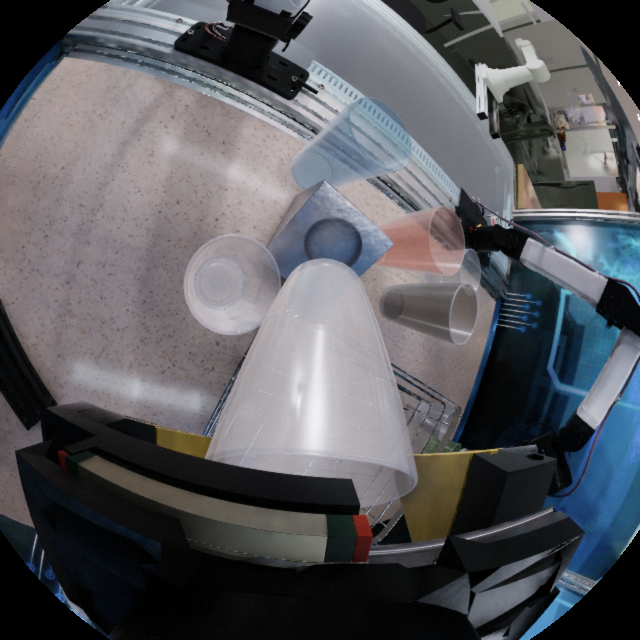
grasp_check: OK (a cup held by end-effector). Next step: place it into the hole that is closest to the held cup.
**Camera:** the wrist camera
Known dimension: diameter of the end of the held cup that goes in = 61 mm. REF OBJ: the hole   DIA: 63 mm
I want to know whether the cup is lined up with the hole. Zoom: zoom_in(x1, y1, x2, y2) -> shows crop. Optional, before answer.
zoom_in(190, 180, 580, 570)
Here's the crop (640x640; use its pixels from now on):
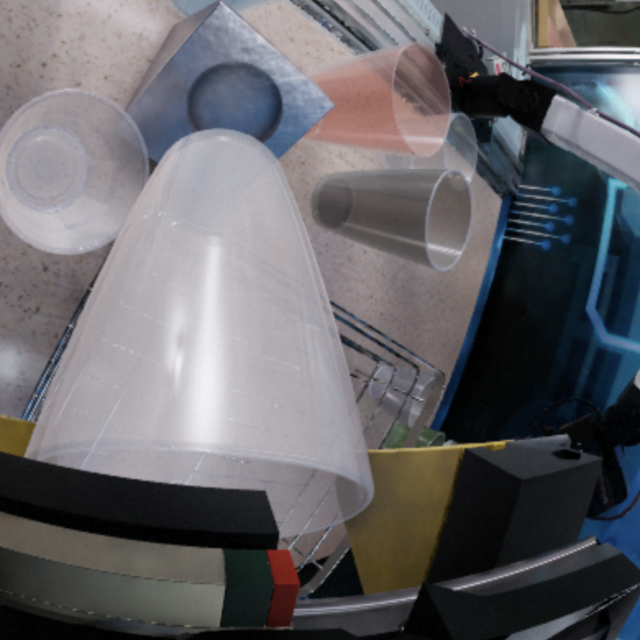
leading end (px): [219, 185]
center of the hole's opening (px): [234, 108]
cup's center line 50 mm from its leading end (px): [214, 259]
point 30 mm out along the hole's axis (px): [234, 124]
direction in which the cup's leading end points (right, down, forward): [0.05, -0.62, 0.78]
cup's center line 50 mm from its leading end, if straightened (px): [216, 252]
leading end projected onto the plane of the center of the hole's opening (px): [223, 115]
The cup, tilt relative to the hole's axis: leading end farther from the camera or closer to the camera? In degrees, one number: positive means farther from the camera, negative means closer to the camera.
-4
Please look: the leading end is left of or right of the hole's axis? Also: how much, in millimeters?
left, 7.1 mm
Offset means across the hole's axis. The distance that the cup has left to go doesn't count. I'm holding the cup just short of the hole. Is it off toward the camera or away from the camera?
It's off away from the camera.
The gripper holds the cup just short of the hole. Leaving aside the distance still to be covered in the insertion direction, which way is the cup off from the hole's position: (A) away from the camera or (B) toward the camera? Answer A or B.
A
